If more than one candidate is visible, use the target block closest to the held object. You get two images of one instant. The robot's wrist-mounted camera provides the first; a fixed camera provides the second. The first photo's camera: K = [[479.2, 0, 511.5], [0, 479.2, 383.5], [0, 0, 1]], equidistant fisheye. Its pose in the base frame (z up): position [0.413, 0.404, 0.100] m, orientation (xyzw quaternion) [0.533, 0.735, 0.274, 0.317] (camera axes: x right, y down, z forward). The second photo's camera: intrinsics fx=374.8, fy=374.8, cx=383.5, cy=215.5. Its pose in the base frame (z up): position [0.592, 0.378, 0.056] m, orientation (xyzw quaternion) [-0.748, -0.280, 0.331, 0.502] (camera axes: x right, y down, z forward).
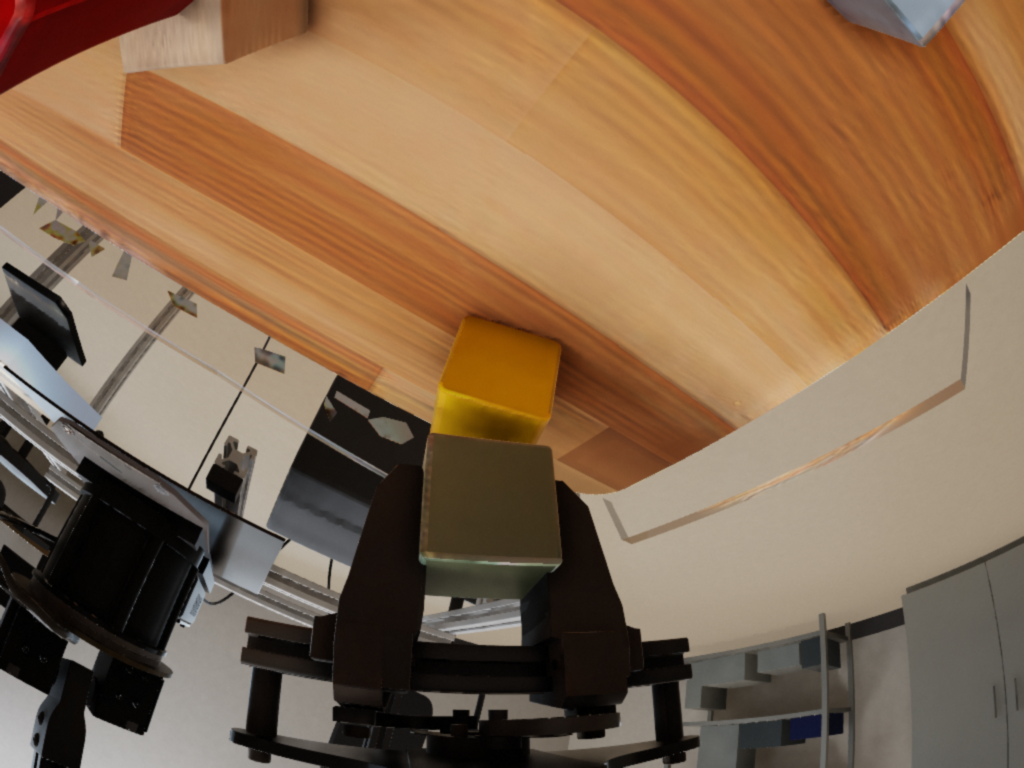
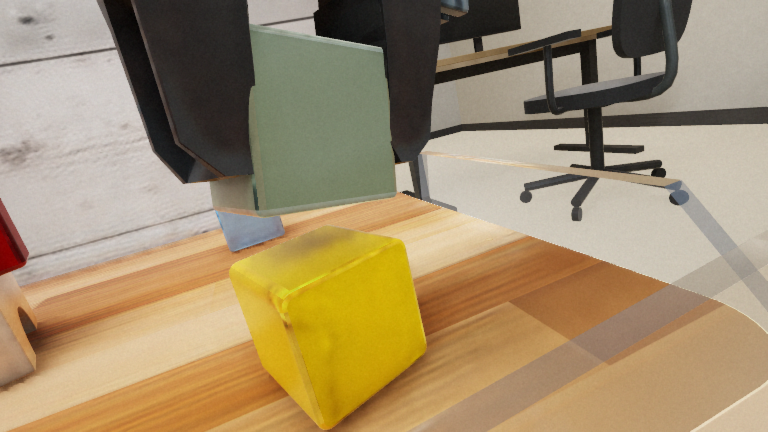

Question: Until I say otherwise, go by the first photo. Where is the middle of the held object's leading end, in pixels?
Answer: x=480, y=468

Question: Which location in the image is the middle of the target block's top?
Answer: x=482, y=437

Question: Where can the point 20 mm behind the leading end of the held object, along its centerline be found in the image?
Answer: x=480, y=541

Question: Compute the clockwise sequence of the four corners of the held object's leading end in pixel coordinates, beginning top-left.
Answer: x=427, y=429, x=552, y=442, x=521, y=498, x=418, y=489

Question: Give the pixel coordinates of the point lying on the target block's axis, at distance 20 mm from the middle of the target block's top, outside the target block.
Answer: x=465, y=503

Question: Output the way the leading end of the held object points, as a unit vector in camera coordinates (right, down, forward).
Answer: [-0.04, -0.76, 0.65]

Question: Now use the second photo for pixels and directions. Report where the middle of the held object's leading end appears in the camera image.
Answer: x=302, y=206

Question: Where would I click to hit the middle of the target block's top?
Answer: x=311, y=250

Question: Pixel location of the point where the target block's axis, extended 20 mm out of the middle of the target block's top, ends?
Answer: x=284, y=160

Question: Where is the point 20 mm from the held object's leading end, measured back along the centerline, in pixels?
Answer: x=293, y=109

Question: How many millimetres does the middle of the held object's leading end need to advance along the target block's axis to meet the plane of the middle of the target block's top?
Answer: 9.7 mm

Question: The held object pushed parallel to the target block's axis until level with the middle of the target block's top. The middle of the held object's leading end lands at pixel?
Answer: x=314, y=247

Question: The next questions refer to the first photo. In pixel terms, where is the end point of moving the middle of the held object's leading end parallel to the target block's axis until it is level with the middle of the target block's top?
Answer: x=487, y=437

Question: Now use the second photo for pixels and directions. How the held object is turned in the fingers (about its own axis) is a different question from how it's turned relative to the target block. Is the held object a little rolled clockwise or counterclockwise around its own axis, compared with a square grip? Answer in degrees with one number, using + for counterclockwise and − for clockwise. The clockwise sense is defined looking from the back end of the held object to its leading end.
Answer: -1

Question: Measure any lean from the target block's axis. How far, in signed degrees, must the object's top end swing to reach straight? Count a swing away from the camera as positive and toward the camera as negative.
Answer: -7°

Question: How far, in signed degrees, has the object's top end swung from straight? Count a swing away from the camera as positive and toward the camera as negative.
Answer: +7°

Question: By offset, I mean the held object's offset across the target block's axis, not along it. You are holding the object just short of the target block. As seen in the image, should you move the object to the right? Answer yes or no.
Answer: No

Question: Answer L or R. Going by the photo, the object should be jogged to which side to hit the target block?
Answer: L

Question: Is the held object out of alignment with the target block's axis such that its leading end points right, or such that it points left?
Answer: Left

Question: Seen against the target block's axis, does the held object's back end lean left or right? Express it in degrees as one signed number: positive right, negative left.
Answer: +10

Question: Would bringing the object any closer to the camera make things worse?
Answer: No
